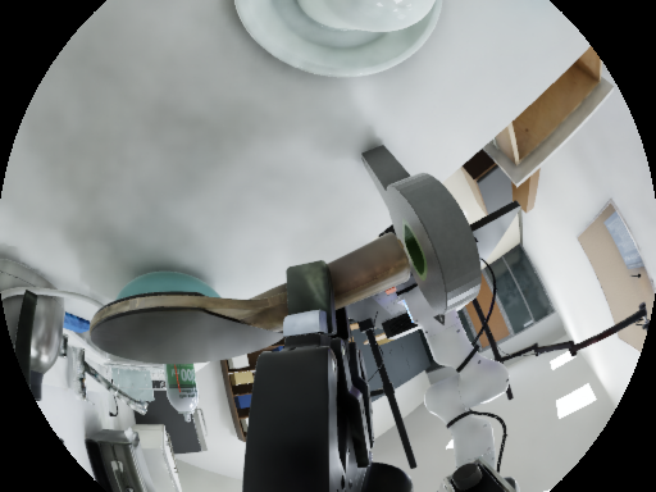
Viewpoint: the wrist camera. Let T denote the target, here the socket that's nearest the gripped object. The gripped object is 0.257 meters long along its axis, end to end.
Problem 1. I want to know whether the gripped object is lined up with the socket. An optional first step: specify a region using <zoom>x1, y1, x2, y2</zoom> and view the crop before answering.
<zoom>210, 140, 470, 400</zoom>
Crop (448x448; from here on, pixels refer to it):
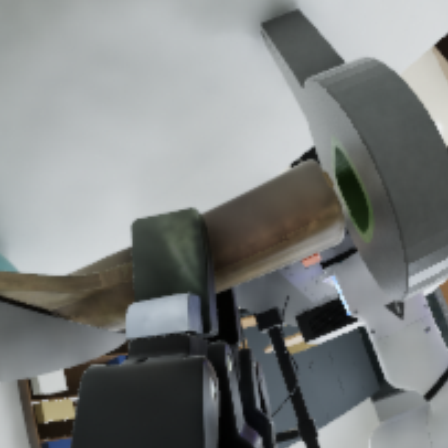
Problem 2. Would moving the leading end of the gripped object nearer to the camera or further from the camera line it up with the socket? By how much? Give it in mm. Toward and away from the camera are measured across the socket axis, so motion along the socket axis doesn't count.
Unclear from this view: somewhere between 2.0 mm nearer and 15.0 mm further. I'd look again from closer, or from another side.
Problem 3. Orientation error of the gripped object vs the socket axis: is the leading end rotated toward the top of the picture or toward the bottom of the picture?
Up
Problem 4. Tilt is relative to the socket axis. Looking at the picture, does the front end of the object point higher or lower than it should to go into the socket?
higher
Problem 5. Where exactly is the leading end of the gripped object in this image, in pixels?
(330, 200)
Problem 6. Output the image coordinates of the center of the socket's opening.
(350, 191)
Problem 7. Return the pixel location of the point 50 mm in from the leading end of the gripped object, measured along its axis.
(194, 260)
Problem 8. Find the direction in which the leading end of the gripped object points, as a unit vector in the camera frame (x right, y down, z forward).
[0.91, -0.41, -0.10]
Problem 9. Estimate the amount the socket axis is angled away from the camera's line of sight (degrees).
78°
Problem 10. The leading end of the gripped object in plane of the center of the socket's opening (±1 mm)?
No
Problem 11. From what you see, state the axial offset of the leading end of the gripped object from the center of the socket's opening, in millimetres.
8.5 mm
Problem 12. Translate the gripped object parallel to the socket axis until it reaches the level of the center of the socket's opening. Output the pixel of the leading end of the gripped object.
(353, 190)
